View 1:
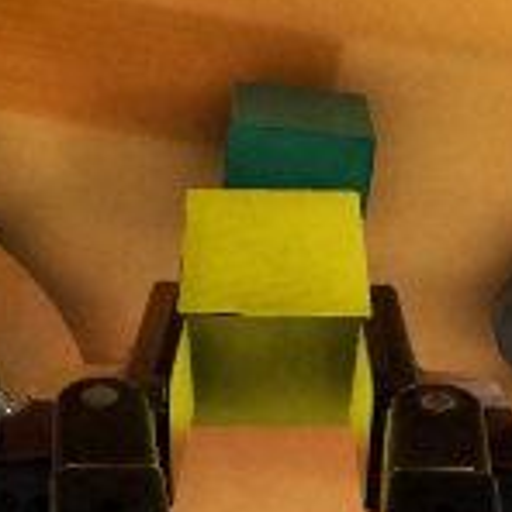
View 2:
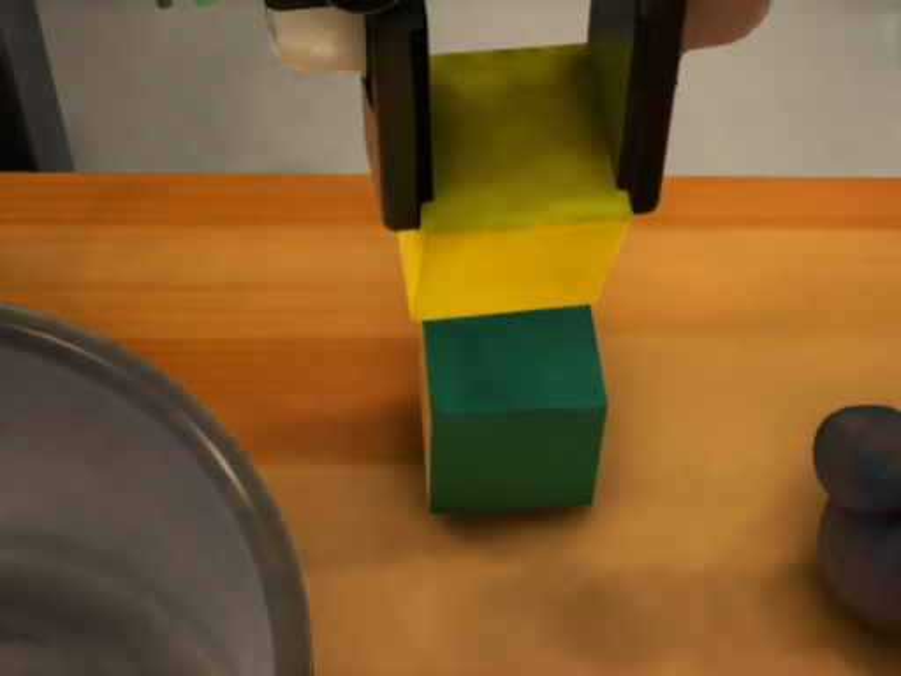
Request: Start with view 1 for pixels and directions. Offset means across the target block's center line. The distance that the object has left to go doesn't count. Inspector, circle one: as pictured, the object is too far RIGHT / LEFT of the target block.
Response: Left

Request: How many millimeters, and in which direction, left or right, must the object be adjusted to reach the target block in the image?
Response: 4.4 mm, right

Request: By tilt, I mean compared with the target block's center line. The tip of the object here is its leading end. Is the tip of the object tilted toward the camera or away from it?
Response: toward

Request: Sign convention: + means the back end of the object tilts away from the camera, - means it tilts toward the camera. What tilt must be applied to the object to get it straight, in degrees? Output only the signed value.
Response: -18

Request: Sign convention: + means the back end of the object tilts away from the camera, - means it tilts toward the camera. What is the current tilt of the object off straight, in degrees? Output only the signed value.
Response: +18

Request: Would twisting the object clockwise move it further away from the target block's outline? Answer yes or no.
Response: No

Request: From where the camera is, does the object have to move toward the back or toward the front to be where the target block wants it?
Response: back

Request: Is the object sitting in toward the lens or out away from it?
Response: in
